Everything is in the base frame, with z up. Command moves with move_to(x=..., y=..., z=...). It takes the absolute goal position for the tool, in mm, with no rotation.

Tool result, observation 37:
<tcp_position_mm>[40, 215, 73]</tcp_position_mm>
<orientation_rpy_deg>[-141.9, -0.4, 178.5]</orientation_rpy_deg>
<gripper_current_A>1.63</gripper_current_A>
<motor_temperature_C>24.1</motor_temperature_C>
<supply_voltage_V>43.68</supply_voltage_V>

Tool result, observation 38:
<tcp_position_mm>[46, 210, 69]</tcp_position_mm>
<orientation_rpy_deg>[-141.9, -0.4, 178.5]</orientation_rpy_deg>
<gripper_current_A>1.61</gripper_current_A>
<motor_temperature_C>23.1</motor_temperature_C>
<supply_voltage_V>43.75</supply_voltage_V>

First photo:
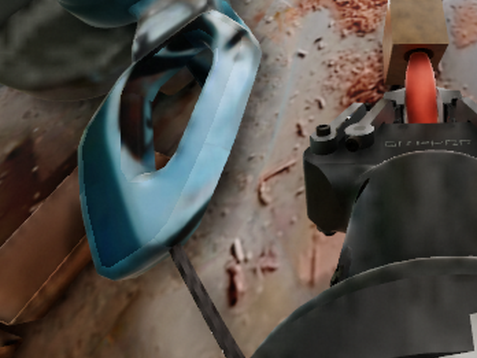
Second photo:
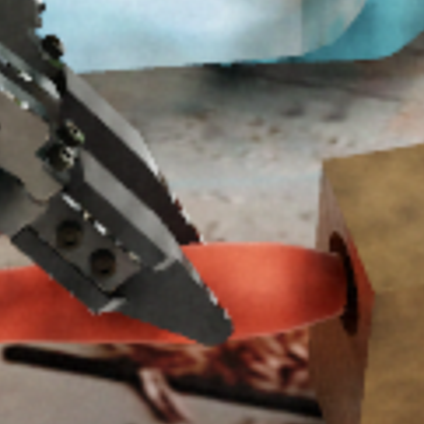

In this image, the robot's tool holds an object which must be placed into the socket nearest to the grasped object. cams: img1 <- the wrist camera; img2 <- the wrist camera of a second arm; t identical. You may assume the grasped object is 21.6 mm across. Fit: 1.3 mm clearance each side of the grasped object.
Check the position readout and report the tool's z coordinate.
69 mm
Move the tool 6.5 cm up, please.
move_to(x=46, y=210, z=134)
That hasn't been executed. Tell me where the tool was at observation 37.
[40, 215, 73]
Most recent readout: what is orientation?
[-141.9, -0.4, 178.5]
